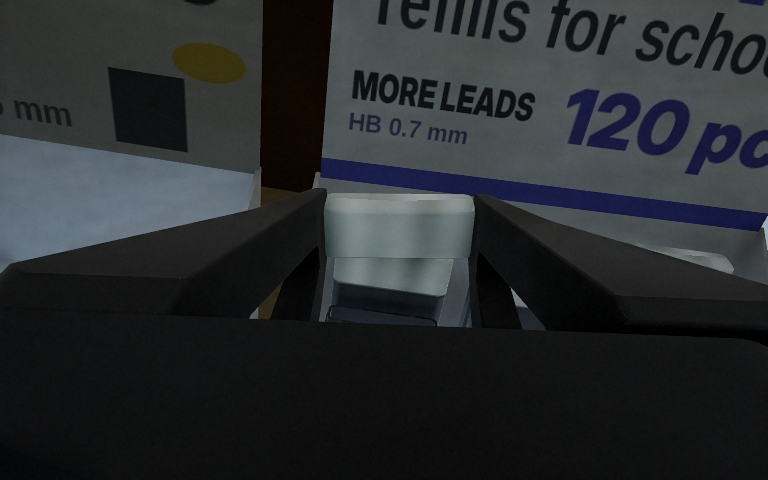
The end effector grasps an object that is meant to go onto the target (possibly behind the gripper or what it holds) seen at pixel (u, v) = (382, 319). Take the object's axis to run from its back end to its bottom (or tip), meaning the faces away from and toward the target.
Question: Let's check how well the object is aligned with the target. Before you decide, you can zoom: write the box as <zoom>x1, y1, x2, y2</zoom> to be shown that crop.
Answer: <zoom>250, 160, 570, 480</zoom>
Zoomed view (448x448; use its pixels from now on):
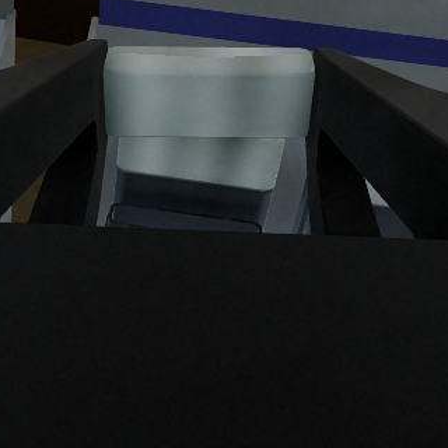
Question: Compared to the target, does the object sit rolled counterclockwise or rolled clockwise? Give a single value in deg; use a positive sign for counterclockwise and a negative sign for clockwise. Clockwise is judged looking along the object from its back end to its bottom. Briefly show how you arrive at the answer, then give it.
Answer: Across its bottom, its midline runs from (105, 123) to (308, 125)
Matched to the target, that would run from (106, 119) to (308, 128)
So it's rolled about 4° counterclockwise
Answer: 4
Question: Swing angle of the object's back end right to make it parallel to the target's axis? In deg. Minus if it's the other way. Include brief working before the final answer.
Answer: Bottom at (206, 124)
10 mm back along its center line: (208, 69)
If it were straight, that would be at (216, 70)
The difference has a component of 8.2 px left
At about 6.61 px/mm, that's 8.2 / 6.61 = 1.2 mm
Its back end leans asin(1.2 / 10) = 7° that way, so its bottom points right
Answer: 7
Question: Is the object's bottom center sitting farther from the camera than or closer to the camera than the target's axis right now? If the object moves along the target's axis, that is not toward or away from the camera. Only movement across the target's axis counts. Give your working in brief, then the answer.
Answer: Bottom at (206, 124), target at (185, 222)
Gap along the axis ≈ 34.4 mm
Pushed straight on, it lands at (178, 278)
Its miss has a component of 56.4 px closer to the camera
Scale that way ≈ 3.65 px/mm
Offset = 56.4 / 3.65 = 15.5 mm
Answer: closer
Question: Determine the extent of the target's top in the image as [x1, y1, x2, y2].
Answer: [108, 202, 262, 243]
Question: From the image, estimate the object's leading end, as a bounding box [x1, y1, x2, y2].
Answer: [103, 109, 311, 139]
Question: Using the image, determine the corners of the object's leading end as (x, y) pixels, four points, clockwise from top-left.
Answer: (107, 109), (304, 111), (311, 139), (103, 138)
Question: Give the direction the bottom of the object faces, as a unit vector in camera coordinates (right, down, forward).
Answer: [-0.01, 0.84, 0.54]
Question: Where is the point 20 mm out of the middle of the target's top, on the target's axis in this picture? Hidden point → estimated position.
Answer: (200, 141)
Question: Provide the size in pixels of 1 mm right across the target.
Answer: 5.1
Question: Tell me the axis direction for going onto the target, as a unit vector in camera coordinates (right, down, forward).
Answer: [-0.13, 0.82, 0.55]
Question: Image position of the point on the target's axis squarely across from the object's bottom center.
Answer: (212, 74)
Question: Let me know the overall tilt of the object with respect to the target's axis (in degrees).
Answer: 7
